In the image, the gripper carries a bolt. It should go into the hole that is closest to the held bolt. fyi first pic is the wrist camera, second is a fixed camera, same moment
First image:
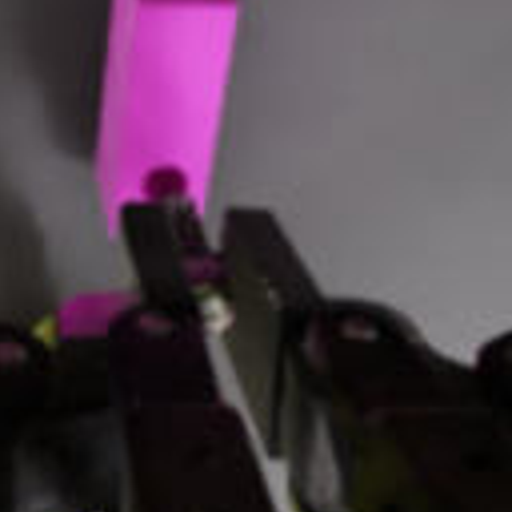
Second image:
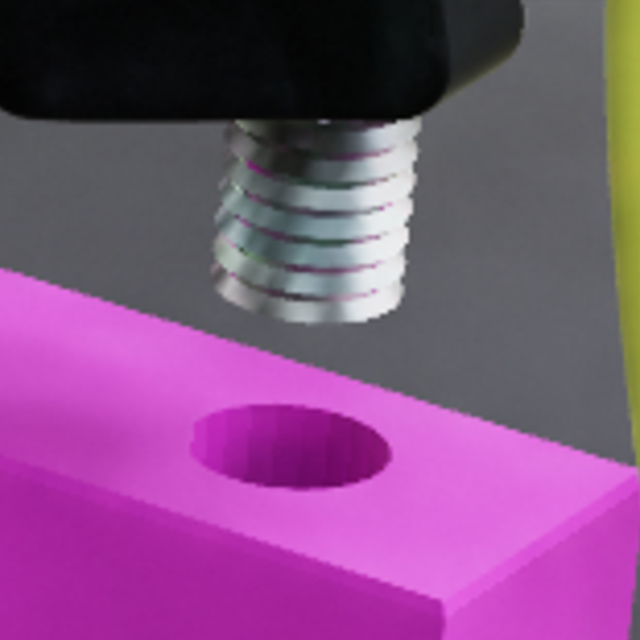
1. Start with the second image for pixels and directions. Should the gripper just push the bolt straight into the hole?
Yes. It's lined up and straight, so guide it straight in.
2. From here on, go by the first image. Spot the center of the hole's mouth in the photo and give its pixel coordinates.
(165, 185)
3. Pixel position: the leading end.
(173, 210)
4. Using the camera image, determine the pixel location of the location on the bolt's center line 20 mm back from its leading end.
(195, 291)
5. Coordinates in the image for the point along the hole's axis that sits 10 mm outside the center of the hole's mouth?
(176, 220)
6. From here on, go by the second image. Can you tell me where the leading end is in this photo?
(306, 282)
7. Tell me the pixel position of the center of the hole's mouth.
(288, 446)
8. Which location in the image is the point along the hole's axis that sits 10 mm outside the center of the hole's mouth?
(308, 221)
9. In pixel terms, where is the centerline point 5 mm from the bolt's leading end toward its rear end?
(318, 170)
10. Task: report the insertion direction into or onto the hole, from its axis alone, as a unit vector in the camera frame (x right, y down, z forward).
[-0.11, 0.95, 0.29]
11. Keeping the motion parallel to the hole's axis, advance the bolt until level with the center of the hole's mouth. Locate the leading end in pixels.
(291, 445)
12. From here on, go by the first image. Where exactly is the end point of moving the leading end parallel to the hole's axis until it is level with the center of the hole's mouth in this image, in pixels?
(165, 185)
